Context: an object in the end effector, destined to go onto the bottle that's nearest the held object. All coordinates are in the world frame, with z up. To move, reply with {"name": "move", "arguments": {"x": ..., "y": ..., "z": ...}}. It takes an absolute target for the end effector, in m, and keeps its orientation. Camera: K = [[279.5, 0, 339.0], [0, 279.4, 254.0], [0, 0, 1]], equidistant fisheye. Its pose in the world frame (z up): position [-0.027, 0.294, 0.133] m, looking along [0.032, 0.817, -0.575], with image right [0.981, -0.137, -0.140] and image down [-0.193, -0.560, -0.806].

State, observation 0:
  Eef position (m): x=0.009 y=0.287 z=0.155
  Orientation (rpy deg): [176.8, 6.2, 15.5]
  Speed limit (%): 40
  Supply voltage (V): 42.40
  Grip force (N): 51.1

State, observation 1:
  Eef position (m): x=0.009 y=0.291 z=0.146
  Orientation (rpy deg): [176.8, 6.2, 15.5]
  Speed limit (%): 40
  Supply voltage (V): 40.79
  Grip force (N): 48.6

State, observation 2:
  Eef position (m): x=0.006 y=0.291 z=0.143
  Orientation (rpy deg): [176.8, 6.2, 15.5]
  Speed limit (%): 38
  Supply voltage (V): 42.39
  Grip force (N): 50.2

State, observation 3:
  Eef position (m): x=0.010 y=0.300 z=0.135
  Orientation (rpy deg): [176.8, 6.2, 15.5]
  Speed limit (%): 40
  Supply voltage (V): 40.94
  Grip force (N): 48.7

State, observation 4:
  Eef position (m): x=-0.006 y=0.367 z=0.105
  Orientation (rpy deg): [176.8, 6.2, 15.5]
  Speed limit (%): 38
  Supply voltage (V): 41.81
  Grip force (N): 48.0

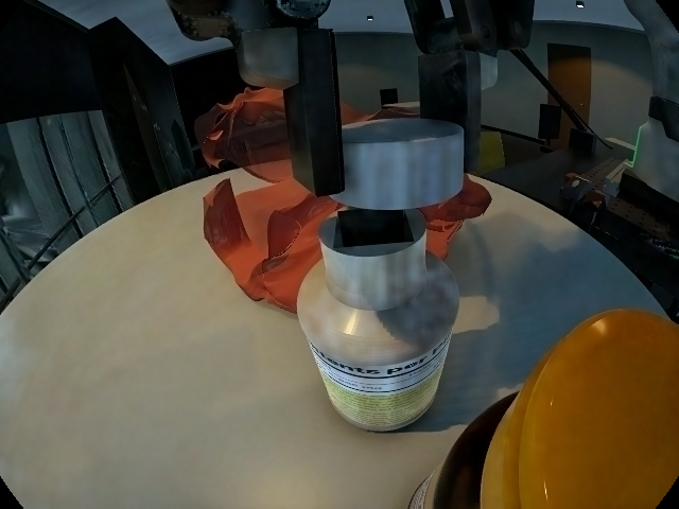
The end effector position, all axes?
x=-0.006 y=0.367 z=0.105

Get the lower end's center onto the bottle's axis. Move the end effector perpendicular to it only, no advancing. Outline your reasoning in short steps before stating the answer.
Now at x=-0.006 y=0.367 z=0.105
Move by x=-0.009 y=-0.005 z=0.000
x: -0.006 - 0.009 = -0.015
y: 0.367 - 0.005 = 0.362
z: 0.105 + 0.000 = 0.105
So: {"name": "move", "arguments": {"x": -0.015, "y": 0.362, "z": 0.105}}

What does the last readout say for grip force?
48.0 N

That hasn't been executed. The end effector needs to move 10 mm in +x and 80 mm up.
{"name": "move", "arguments": {"x": 0.004, "y": 0.367, "z": 0.185}}

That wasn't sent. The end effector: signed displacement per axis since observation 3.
x=-0.016 y=0.067 z=-0.030
